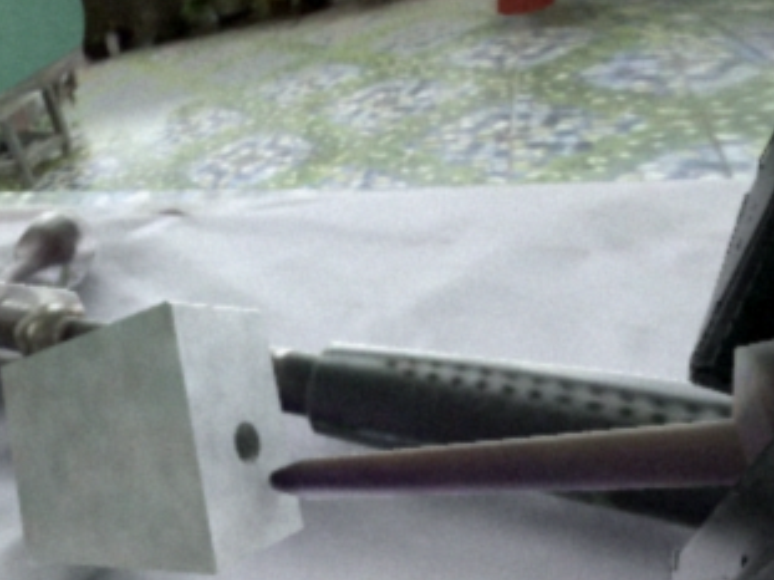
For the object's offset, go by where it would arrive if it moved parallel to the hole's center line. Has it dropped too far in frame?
Yes

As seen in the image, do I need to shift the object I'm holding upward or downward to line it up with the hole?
upward

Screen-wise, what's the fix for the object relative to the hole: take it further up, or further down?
Take it further up on the screen.

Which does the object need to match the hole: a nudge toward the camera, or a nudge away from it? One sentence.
It needs a nudge toward the camera.
